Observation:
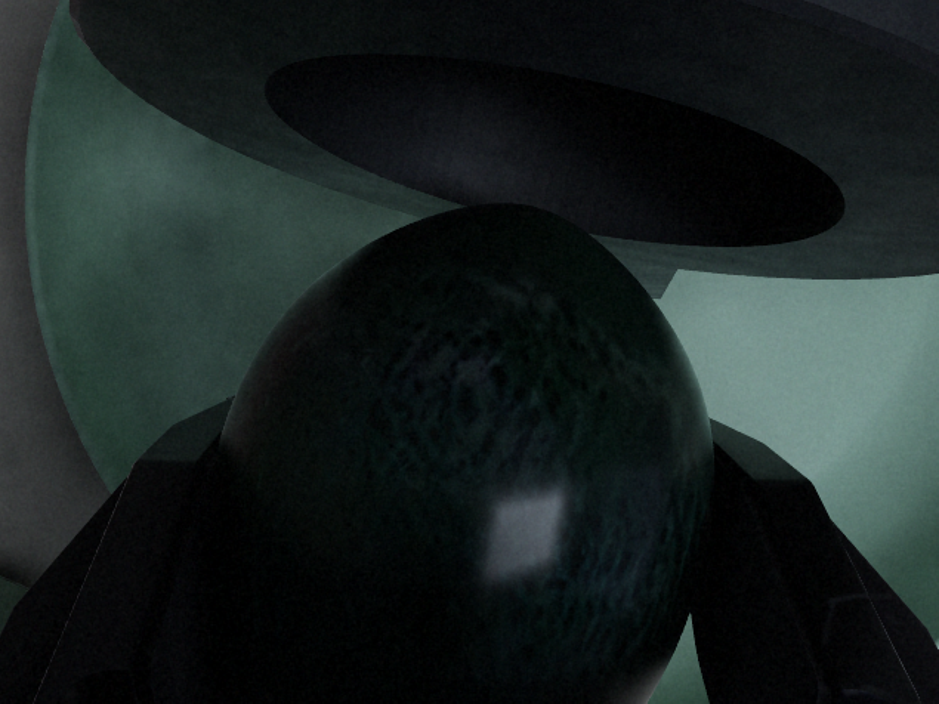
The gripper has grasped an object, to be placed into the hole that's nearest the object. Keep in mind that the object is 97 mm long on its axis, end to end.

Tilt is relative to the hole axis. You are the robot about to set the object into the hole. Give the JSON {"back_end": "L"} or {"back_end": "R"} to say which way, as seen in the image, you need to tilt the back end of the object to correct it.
{"back_end": "R"}
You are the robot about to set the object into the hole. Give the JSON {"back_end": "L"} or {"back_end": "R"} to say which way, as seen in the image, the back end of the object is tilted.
{"back_end": "L"}
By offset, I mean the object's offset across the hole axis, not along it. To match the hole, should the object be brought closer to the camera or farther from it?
Closer
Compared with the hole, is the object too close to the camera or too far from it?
Too far
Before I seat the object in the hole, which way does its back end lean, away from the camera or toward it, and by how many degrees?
Away from the camera, by 11 degrees.
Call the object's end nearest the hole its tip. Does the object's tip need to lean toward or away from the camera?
It needs to lean away from the camera.
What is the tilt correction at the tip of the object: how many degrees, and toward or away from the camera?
11° away from the camera
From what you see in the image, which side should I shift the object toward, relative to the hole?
The right
